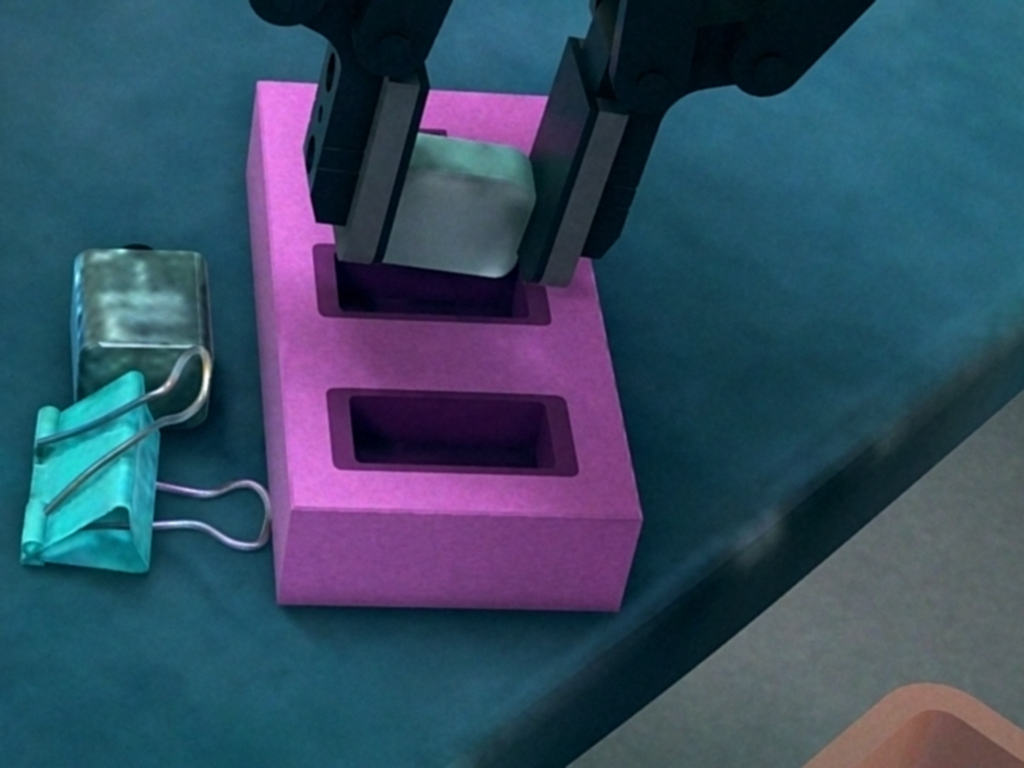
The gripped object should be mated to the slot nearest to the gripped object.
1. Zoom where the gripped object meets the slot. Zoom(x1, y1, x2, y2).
zoom(280, 120, 630, 470)
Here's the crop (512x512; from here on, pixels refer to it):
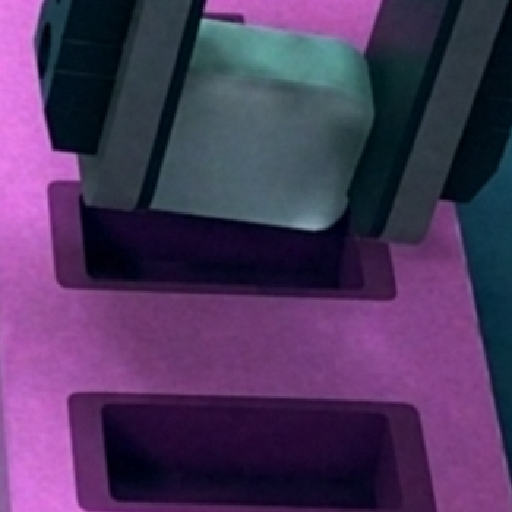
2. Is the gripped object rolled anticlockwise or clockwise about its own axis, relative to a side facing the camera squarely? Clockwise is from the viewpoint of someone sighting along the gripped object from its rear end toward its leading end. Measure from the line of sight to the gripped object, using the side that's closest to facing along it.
Anticlockwise
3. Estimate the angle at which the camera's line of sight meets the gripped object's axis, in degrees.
51°
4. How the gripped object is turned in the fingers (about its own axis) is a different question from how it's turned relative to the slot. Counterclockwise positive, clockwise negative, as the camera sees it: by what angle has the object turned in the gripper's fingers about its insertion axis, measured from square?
-2°
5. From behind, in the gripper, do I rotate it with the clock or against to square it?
against
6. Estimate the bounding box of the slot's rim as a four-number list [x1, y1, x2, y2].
[77, 190, 366, 290]
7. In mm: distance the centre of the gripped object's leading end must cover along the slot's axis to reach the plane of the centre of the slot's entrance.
3.6 mm
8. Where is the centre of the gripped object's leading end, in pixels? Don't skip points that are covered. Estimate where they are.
(224, 192)
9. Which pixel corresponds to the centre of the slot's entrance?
(221, 239)
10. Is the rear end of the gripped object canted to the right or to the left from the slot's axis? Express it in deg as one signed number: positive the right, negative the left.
5
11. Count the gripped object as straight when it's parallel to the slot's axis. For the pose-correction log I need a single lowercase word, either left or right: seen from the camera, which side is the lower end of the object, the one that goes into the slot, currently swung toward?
left
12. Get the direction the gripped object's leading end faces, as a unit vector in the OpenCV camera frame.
[-0.25, 0.72, 0.65]
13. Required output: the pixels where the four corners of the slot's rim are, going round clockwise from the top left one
(77, 190), (351, 202), (366, 290), (87, 279)
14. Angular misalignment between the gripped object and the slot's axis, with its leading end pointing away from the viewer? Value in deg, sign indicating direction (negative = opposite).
-1
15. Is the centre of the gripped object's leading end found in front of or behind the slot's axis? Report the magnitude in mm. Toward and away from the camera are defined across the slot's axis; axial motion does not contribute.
Behind, 4.4 mm
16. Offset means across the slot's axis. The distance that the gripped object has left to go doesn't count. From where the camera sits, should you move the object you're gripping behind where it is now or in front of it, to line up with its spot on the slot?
In front
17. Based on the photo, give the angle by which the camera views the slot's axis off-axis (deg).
49°
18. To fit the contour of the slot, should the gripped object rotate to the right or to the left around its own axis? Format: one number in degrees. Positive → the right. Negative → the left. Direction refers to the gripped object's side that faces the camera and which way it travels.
1
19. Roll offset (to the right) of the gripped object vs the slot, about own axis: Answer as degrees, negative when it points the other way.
-1
